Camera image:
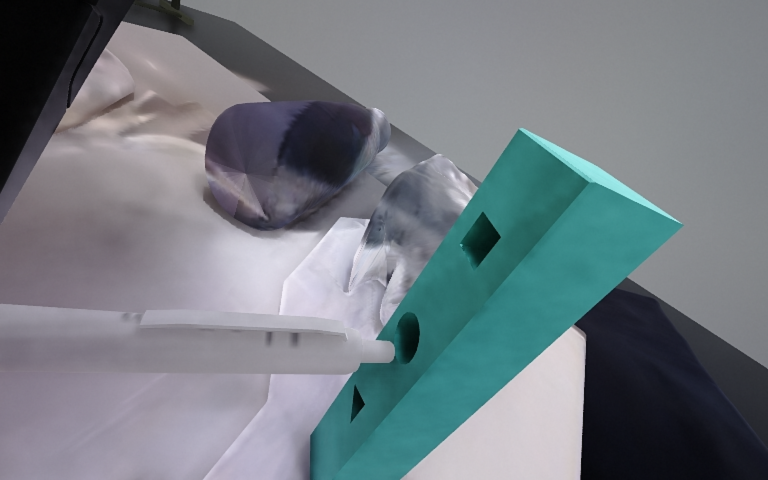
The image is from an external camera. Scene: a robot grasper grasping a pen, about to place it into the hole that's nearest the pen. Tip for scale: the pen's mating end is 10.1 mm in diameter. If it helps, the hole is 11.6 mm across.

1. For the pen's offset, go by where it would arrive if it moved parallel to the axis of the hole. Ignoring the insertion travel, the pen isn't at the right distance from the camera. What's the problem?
It's too far from the camera.

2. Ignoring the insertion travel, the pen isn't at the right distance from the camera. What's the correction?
Bring it closer to the camera.

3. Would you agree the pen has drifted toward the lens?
No

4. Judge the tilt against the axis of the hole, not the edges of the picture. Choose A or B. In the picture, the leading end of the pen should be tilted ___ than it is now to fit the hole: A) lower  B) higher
A

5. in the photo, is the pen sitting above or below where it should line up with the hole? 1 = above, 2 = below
2

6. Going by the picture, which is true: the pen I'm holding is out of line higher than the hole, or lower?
lower
